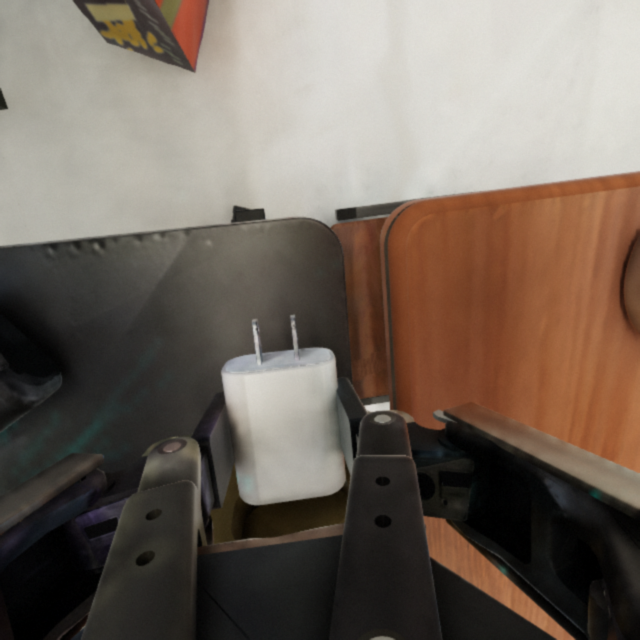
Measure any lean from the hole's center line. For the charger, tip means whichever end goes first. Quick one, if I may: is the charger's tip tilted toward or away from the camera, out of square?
Toward

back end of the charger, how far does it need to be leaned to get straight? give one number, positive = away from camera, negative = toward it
-7.5°

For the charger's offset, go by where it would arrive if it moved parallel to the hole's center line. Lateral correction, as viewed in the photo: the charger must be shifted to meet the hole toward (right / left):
Left

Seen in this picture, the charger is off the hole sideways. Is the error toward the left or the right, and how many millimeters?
Toward the right, 2.9 mm

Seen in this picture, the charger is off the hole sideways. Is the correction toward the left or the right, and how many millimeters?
Toward the left, 2.9 mm

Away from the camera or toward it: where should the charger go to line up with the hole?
Toward it

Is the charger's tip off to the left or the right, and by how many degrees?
The left, 8.2°
